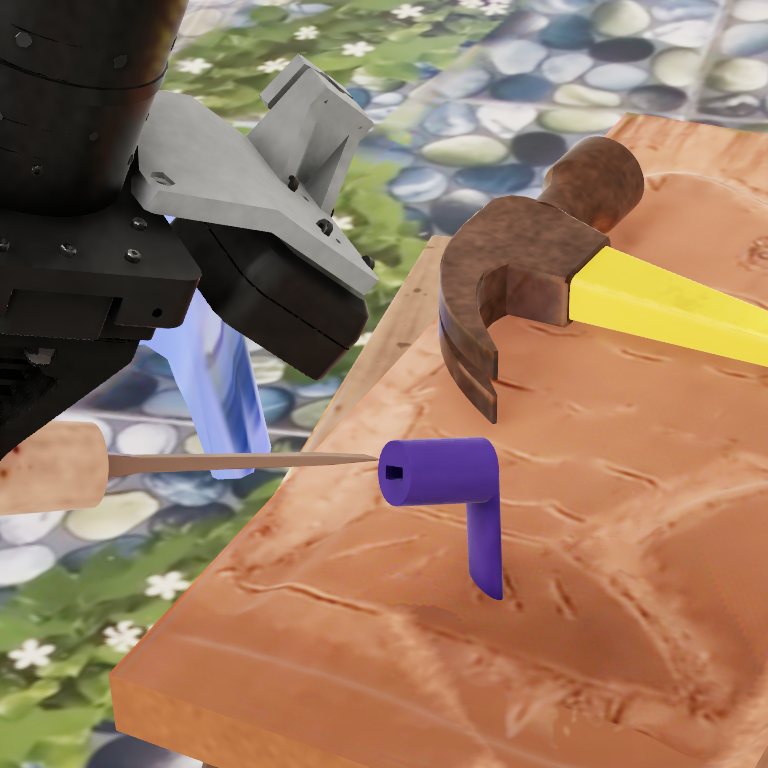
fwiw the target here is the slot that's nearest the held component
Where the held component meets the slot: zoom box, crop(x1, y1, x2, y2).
crop(260, 360, 450, 550)
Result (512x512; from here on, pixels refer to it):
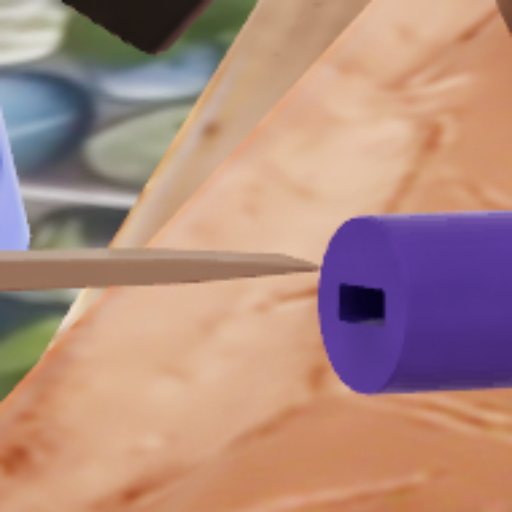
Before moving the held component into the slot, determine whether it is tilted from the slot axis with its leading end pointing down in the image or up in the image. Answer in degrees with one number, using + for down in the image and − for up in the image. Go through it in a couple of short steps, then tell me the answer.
Leading end at (300, 262)
30 mm back along its center line: (33, 269)
If it were straight, that would be at (32, 272)
The difference has a component of 2.9 px up in the image
At about 10.25 px/mm, that's 2.9 / 10.25 = 0.3 mm
Its rear end leans asin(0.3 / 30) = 1° that way, so its leading end points down in the image
Final answer: 1
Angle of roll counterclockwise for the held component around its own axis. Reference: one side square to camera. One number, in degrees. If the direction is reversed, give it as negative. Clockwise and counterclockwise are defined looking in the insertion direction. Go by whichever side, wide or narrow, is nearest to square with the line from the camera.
-9
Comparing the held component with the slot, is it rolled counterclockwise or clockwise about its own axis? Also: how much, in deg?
4° clockwise
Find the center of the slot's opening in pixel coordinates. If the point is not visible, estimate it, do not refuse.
(361, 305)
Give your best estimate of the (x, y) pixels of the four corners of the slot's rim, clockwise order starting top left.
(338, 283), (384, 289), (384, 327), (338, 320)
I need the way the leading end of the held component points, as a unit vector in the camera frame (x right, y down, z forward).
[0.87, -0.01, 0.50]
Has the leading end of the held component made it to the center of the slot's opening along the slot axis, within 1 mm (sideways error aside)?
No
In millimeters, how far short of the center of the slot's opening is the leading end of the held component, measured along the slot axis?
7.1 mm
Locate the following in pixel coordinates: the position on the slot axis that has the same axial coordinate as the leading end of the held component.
(299, 307)
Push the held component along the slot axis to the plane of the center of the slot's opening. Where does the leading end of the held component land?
(362, 260)
